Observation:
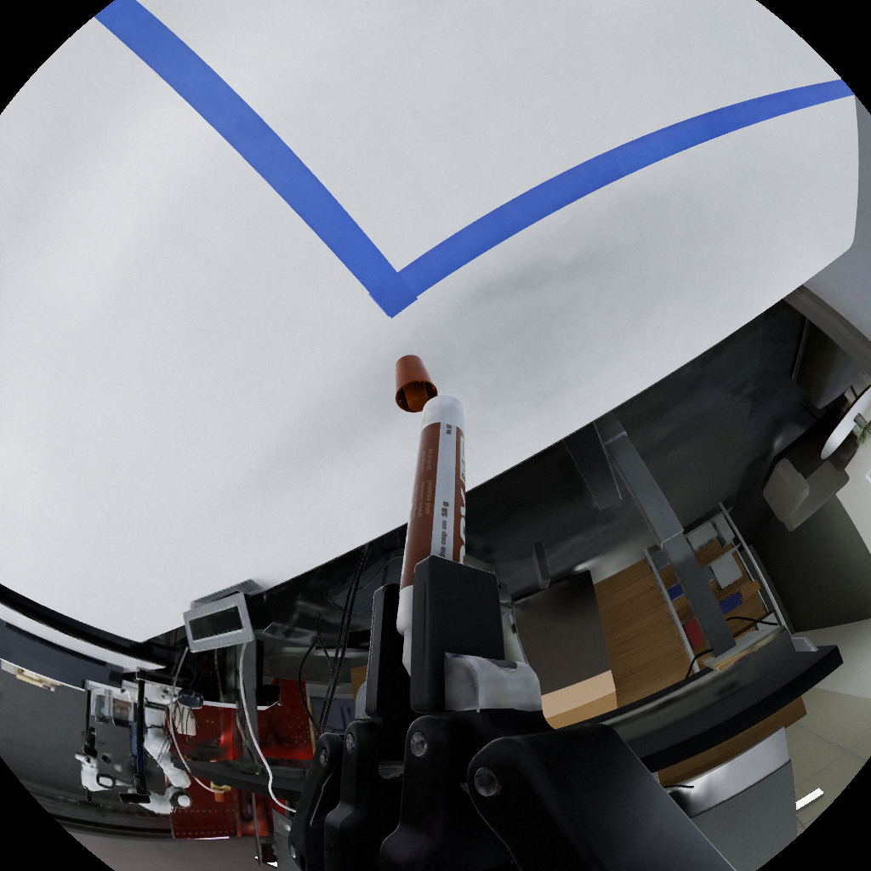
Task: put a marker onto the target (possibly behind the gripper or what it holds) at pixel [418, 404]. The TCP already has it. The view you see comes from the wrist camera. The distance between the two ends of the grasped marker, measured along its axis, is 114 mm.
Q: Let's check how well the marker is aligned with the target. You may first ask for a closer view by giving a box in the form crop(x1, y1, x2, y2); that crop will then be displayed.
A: crop(390, 380, 510, 500)
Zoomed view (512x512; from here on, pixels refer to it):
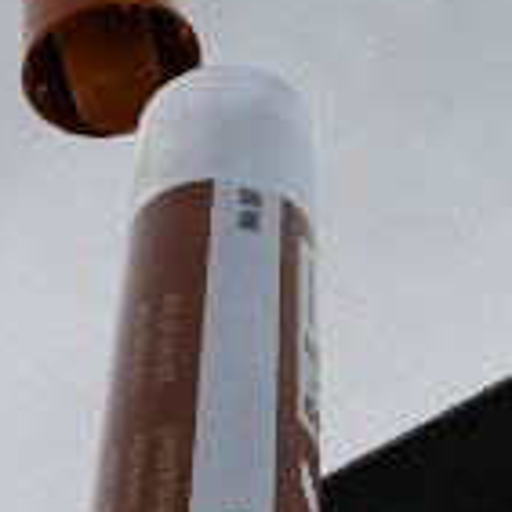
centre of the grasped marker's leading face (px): (229, 137)
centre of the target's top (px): (120, 103)
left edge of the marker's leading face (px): (141, 150)
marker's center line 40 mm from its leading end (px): (209, 445)
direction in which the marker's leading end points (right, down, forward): [0.06, -0.65, 0.76]
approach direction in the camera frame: [-0.20, -0.71, 0.67]
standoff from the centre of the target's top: 9.2 mm
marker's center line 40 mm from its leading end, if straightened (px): (333, 469)
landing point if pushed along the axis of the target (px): (209, 76)

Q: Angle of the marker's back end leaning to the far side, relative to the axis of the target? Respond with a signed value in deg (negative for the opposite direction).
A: -9.0

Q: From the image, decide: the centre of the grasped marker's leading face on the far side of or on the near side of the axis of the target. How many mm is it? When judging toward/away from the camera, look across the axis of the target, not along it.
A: near side, 0.2 mm

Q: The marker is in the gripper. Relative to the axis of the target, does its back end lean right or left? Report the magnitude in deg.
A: left, 13.1°

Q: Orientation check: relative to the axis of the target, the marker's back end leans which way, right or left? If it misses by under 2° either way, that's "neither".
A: left
